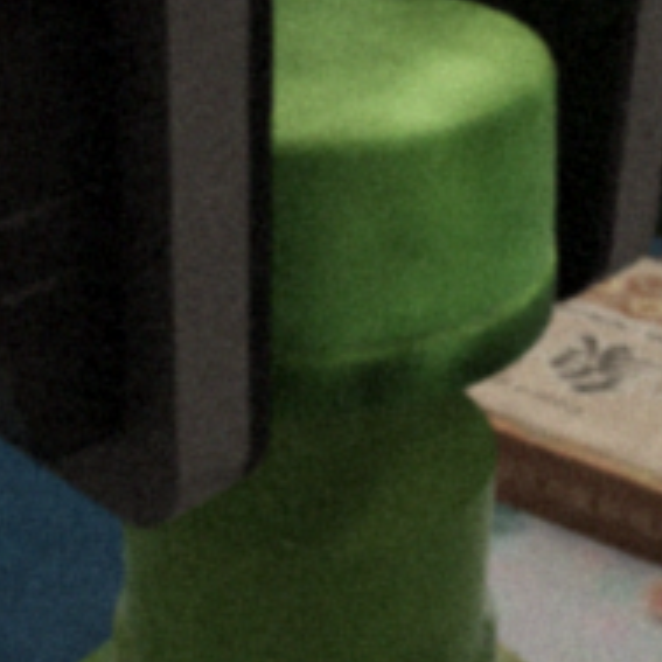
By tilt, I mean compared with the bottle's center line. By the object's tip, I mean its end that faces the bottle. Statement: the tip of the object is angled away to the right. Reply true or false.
true

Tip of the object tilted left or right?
Right

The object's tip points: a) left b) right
b

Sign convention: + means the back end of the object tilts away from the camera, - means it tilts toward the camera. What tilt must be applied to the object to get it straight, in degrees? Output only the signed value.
-3

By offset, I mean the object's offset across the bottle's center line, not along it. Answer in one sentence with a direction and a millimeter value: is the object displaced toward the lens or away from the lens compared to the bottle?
It is displaced 2 mm toward the lens.
